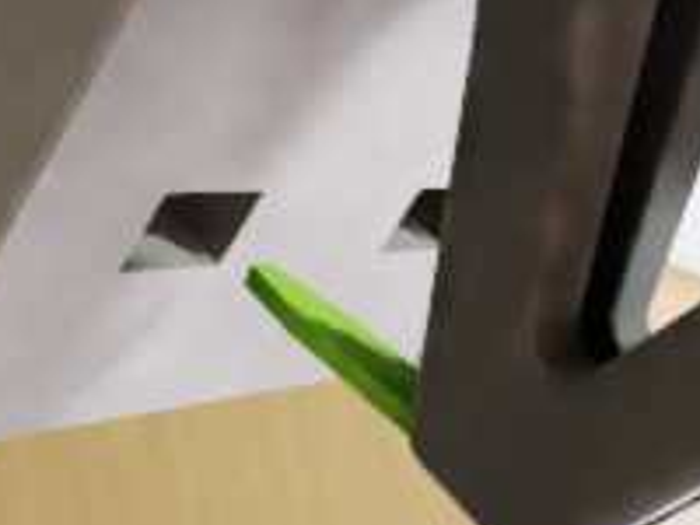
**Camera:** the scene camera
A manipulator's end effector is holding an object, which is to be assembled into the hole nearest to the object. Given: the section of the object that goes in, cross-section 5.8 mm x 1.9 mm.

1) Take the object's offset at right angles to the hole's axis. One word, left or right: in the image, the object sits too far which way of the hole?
right

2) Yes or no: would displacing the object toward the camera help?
Yes

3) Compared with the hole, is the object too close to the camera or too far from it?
Too far

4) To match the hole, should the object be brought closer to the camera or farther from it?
Closer

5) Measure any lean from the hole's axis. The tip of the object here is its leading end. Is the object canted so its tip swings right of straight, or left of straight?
Left

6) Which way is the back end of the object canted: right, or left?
It's canted right.

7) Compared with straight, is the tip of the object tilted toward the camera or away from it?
The tip is tilted 4° away from the camera.

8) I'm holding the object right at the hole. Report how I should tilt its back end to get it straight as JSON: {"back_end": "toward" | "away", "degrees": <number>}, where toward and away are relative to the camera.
{"back_end": "away", "degrees": 4}

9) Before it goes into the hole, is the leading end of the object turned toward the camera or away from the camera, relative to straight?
away
